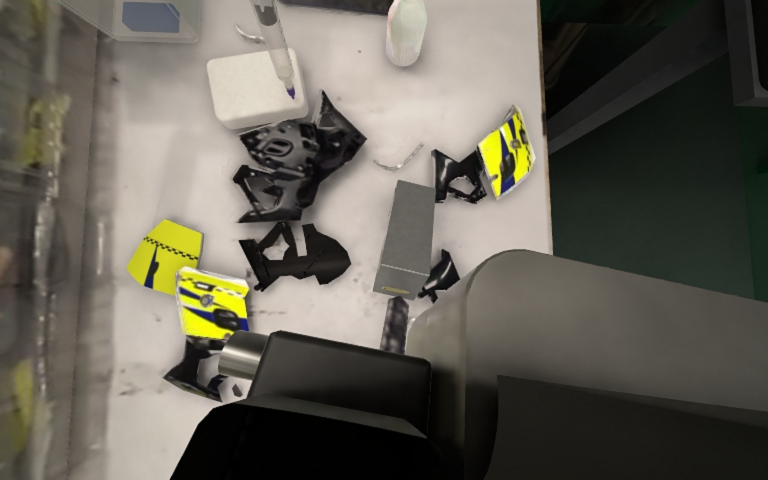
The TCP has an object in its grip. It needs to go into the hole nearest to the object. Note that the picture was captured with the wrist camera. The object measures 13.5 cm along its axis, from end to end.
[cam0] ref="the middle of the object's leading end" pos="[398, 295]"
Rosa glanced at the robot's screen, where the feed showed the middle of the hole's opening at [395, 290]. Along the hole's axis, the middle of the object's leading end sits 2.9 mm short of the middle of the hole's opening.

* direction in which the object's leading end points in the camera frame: [0.15, -0.83, 0.54]
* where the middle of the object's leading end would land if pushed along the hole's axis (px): [399, 290]
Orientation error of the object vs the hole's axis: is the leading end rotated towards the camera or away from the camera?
towards
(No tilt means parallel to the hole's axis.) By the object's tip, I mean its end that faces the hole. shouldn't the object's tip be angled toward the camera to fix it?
no
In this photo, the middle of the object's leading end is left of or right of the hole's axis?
right
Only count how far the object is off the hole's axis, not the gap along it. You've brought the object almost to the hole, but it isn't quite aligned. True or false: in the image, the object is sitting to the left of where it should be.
False
